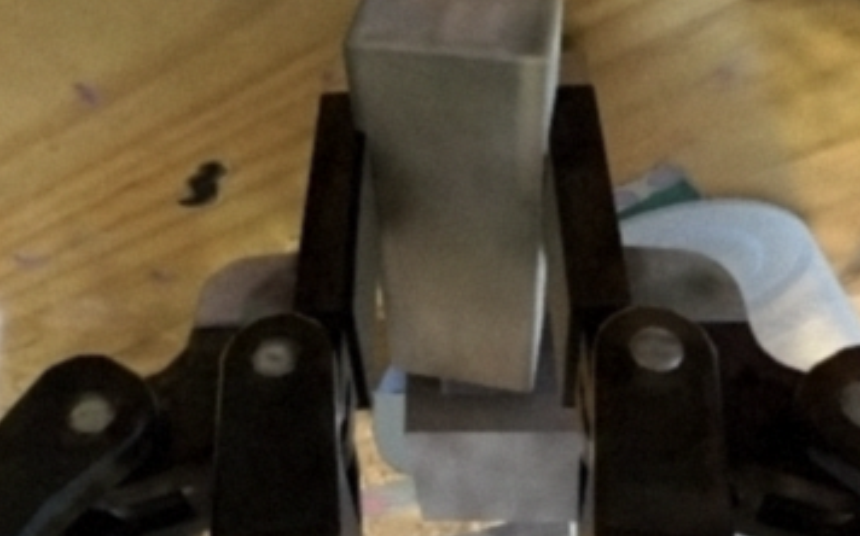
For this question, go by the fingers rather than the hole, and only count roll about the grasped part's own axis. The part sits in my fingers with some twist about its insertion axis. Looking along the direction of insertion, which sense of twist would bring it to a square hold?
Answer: Counterclockwise
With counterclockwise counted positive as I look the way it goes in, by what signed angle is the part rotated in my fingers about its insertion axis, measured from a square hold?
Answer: -11°
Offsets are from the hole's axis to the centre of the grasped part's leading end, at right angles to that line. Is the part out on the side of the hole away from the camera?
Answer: No
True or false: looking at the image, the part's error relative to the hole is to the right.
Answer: False
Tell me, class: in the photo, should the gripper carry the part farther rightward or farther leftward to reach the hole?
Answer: It should carry it farther rightward.
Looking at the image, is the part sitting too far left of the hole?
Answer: Yes
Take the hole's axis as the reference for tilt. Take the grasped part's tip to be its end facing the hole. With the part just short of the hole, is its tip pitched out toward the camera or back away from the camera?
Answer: Out toward the camera
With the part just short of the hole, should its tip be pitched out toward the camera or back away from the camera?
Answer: Back away from the camera
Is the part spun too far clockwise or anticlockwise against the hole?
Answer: clockwise
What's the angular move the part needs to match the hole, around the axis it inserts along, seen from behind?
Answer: 11 degrees counterclockwise
